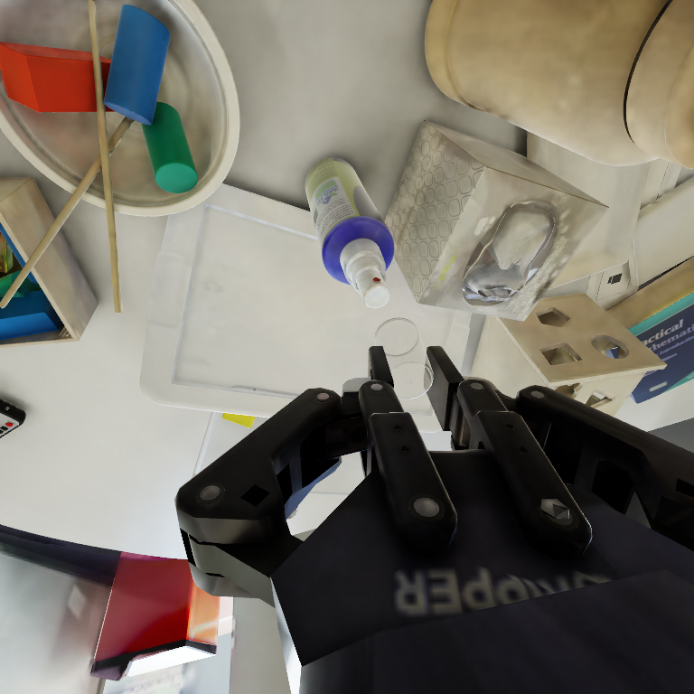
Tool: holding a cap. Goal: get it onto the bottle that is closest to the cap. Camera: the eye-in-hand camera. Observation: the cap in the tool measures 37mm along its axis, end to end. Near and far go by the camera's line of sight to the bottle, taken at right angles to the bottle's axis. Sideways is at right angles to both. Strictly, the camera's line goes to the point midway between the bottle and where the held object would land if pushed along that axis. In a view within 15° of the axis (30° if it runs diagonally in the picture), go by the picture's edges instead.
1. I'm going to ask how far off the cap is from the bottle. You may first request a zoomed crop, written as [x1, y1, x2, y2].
[300, 250, 470, 420]
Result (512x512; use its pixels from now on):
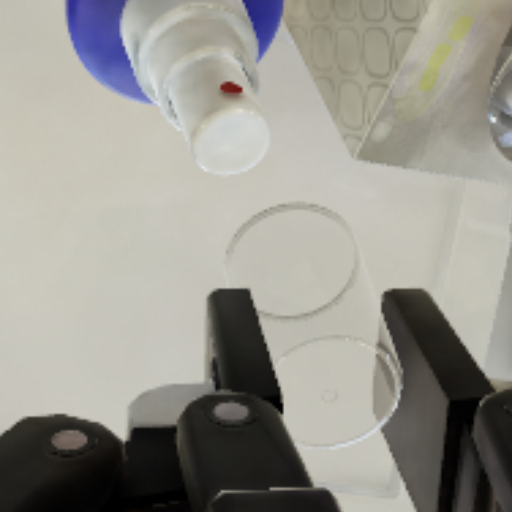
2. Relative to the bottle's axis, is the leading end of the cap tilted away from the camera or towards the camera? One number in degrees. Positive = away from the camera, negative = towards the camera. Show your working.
Leading end at [291, 263]
30 mm back along its center line: [321, 366]
If it were straight, that would be at [345, 392]
The difference has a component of 28.6 px towards the camera
At about 4.32 px/mm, that's 28.6 / 4.32 = 6.6 mm
Its tail end leans asin(6.6 / 30) = 13° that way, so its leading end points away from the camera
Answer: 13
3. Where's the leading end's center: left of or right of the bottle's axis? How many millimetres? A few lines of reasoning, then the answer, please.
Leading end at [291, 263], bottle at [232, 143]
Gap along the axis ≈ 37.2 mm
Pushed straight on, it lands at [240, 139]
Its miss has a component of 8.9 px right
Scale that way ≈ 5.21 px/mm
Offset = 8.9 / 5.21 = 1.7 mm
Answer: right, 1.7 mm
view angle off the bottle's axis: 38°
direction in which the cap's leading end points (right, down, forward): [-0.03, -0.53, 0.85]
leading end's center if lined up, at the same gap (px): [283, 268]
